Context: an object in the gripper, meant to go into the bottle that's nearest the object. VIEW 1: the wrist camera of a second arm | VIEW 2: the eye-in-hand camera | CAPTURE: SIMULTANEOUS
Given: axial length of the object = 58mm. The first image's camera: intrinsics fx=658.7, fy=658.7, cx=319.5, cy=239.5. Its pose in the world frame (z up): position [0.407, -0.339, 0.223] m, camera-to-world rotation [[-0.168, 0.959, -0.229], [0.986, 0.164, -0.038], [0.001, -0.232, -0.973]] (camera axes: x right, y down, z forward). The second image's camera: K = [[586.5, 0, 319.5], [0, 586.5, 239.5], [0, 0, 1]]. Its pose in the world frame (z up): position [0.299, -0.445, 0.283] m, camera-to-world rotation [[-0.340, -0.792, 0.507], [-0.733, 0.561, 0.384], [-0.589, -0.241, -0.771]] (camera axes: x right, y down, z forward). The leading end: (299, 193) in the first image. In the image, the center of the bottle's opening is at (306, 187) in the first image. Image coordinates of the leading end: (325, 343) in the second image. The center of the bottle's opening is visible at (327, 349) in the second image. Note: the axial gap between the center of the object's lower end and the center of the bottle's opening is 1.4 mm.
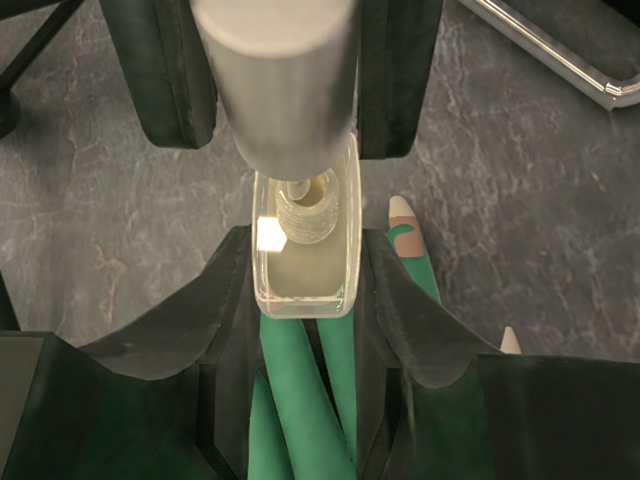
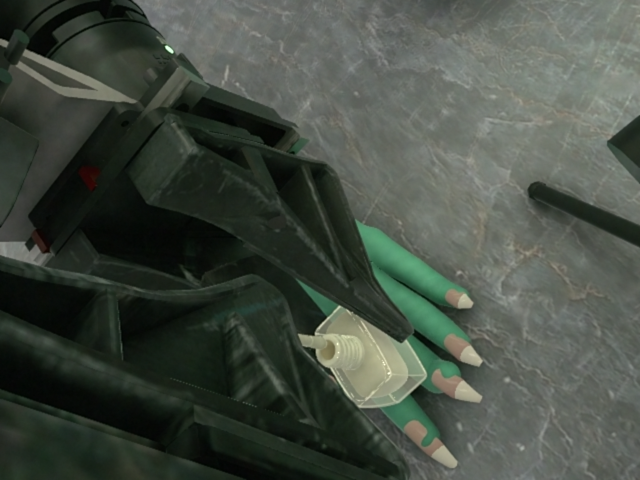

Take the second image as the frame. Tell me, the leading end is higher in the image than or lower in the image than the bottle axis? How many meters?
0.0019 m higher
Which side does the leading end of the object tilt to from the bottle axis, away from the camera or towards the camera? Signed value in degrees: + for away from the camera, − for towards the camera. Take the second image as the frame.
1
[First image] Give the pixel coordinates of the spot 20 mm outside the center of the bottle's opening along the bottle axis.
(304, 144)
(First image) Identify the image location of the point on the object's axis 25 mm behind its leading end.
(292, 133)
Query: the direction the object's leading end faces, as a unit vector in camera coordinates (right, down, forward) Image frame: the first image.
[0.01, 0.26, 0.97]
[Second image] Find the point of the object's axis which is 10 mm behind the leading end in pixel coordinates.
(308, 341)
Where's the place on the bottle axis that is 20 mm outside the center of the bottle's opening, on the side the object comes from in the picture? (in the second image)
(291, 344)
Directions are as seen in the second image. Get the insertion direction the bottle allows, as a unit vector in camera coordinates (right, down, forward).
[0.59, 0.24, 0.77]
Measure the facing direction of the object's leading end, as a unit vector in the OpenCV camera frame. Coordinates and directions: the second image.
[0.57, 0.23, 0.79]
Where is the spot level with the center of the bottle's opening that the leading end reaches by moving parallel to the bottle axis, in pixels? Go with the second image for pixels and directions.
(327, 344)
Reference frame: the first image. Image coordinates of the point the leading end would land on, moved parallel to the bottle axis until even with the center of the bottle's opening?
(299, 195)
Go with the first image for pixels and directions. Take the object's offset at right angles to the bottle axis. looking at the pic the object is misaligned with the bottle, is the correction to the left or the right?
to the right
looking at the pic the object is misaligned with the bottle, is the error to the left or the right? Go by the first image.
to the left
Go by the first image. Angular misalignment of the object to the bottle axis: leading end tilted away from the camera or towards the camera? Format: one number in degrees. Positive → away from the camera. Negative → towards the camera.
-1
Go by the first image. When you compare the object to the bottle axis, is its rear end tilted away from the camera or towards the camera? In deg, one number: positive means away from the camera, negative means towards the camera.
1
